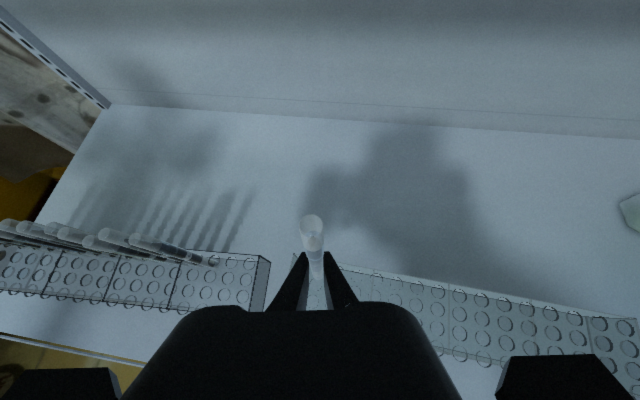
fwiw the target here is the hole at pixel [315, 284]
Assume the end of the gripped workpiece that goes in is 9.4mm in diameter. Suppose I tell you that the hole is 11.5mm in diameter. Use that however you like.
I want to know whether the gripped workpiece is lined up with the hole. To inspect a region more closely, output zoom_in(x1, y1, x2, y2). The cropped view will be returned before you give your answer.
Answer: zoom_in(270, 210, 370, 310)
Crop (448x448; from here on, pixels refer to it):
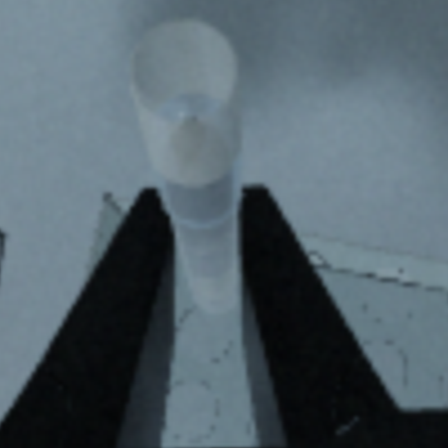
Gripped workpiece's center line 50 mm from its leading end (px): (209, 241)
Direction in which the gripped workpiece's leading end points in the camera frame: [0.02, 0.42, 0.91]
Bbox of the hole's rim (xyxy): [178, 305, 231, 362]

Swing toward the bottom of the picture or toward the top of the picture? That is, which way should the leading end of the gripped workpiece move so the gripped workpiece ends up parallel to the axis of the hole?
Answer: Up

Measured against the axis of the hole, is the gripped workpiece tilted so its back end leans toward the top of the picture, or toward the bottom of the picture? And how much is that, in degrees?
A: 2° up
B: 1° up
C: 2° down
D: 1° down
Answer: A
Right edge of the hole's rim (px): (231, 333)

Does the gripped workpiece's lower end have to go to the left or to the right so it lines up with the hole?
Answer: Left

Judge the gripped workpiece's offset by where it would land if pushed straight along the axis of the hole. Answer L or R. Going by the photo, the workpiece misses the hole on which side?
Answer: R

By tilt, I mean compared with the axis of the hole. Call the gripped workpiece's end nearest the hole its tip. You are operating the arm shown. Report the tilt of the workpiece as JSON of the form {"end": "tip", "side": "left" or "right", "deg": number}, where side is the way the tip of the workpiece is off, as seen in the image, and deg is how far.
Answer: {"end": "tip", "side": "left", "deg": 4}

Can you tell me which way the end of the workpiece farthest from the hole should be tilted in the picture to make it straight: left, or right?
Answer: Left
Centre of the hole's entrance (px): (204, 334)

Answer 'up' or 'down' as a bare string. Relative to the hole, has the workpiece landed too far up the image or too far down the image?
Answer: up

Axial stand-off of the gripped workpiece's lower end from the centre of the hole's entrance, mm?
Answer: Unclear when looking along the axis: about 13 to 39 mm. A look from the side would settle it.
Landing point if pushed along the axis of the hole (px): (228, 303)
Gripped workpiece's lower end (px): (216, 288)
